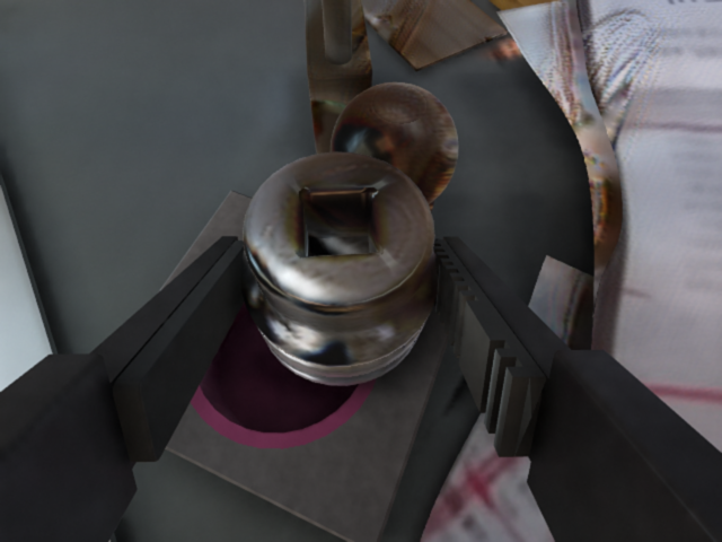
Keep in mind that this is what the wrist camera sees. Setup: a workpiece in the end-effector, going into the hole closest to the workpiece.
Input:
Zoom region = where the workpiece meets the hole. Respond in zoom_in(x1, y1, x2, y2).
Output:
zoom_in(90, 92, 540, 542)
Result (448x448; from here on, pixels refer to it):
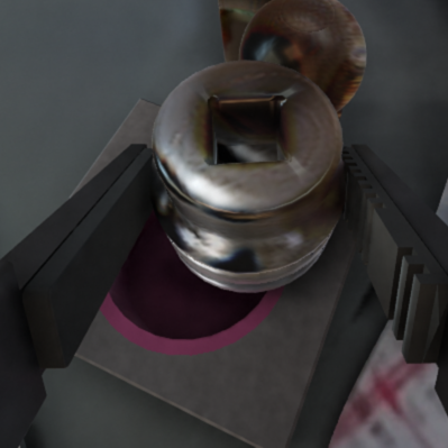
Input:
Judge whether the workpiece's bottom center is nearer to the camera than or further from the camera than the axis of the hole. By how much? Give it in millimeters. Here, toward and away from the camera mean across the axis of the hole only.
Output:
further, 5.0 mm
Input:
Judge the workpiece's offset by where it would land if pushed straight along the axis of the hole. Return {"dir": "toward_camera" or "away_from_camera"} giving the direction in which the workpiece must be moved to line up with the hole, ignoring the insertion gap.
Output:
{"dir": "toward_camera"}
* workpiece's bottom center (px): (250, 210)
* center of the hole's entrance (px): (191, 245)
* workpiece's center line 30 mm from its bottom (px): (248, 151)
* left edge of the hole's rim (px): (102, 269)
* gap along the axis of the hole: 0.7 mm
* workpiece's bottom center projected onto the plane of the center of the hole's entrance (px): (250, 211)
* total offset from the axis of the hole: 17.4 mm
